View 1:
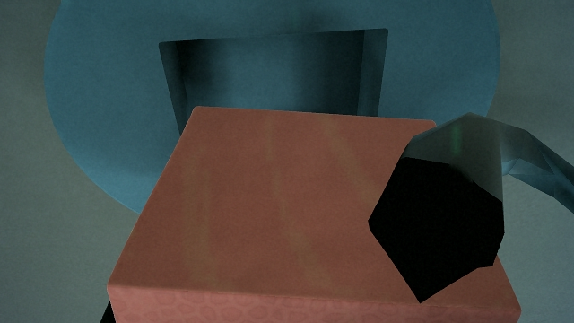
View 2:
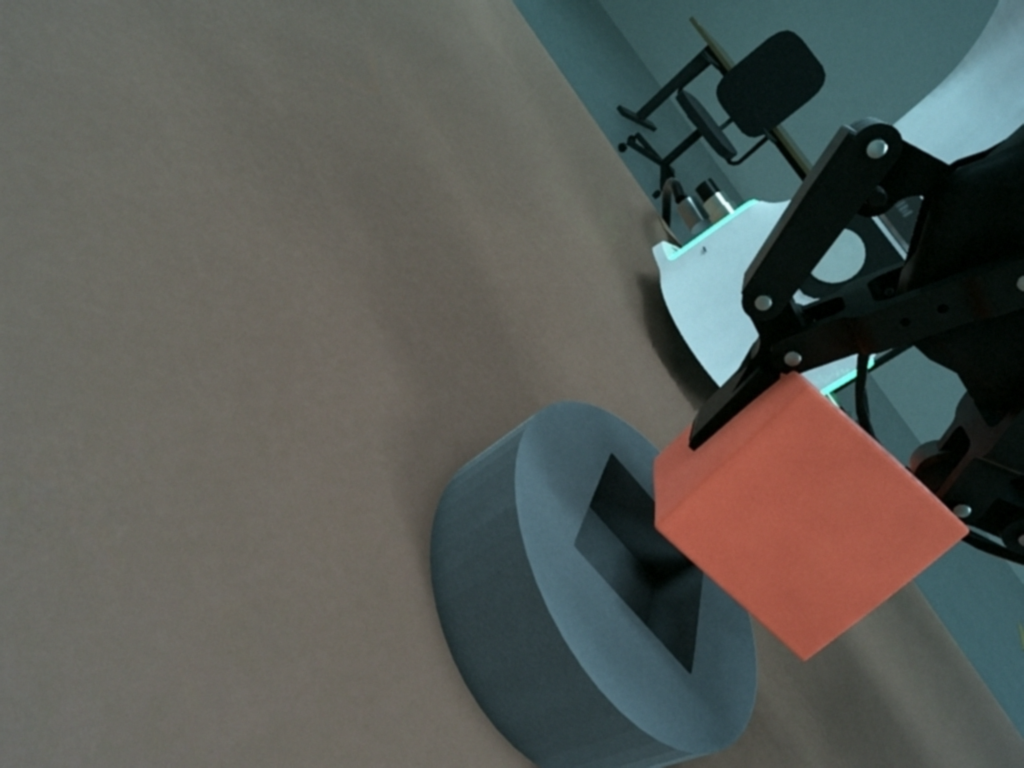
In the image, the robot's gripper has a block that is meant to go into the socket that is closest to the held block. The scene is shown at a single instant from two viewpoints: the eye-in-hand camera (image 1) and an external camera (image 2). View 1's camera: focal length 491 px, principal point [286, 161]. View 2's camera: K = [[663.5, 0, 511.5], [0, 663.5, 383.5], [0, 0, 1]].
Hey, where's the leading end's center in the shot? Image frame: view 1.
[309, 207]
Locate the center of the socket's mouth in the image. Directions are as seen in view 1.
[279, 121]
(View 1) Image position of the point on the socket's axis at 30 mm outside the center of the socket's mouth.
[288, 197]
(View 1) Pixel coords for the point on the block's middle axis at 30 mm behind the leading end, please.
[307, 288]
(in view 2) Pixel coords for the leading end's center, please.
[718, 548]
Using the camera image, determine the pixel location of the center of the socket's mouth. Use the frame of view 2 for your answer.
[647, 553]
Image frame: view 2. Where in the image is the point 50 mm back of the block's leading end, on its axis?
[833, 448]
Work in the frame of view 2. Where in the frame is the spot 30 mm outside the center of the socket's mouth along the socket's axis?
[714, 519]
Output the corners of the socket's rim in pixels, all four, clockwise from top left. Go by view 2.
[611, 451], [706, 560], [691, 675], [572, 545]
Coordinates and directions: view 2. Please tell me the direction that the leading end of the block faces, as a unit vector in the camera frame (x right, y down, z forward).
[-0.64, 0.71, 0.30]
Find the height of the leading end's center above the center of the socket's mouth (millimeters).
28.0 mm
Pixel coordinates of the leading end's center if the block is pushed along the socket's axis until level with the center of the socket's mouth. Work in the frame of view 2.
[654, 578]
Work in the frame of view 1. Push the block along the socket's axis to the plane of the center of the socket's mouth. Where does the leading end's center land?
[299, 137]
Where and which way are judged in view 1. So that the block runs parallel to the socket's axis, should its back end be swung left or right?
Right
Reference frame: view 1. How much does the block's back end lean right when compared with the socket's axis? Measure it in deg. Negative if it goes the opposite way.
-7
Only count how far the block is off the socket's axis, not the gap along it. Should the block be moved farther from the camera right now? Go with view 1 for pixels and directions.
No
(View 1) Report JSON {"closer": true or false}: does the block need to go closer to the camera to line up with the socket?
{"closer": true}
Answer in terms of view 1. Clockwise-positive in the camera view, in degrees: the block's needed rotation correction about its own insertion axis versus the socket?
-3°
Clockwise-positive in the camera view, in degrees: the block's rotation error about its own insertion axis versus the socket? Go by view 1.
3°
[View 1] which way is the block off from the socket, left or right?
right
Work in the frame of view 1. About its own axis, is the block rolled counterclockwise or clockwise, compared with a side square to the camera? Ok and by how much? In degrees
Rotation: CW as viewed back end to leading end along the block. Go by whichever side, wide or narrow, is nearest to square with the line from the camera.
Clockwise, 1°
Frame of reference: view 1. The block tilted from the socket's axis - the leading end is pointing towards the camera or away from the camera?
Away
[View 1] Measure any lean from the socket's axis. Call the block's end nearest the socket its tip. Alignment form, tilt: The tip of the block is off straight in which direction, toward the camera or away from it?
The tip is off straight by 15° away from the camera.
